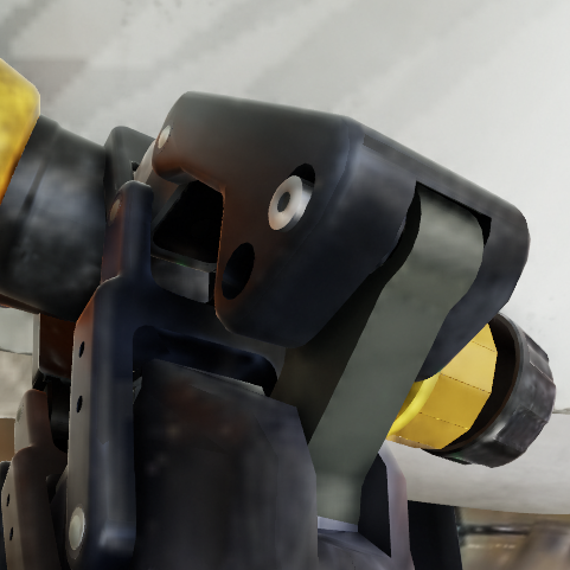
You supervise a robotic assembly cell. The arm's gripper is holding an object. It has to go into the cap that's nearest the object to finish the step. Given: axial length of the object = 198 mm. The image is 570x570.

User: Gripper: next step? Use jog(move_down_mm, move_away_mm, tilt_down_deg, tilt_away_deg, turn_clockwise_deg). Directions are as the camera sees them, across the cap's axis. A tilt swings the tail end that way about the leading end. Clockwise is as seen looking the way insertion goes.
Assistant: jog(-2.5, 8.4, -7, 1, 0)

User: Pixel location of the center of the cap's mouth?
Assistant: (458, 378)

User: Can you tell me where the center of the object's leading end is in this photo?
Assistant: (441, 377)

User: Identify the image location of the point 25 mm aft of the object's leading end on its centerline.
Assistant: (379, 353)

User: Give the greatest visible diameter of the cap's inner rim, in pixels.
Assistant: 142

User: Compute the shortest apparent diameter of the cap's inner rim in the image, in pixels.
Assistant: 93

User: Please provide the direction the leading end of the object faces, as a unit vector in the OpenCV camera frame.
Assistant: [0.84, 0.36, 0.41]

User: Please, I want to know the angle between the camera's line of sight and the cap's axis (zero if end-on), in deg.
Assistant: 49

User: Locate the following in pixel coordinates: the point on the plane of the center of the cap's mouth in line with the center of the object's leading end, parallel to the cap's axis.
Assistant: (468, 394)

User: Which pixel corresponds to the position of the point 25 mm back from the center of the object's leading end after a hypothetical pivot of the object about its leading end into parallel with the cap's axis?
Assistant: (383, 343)
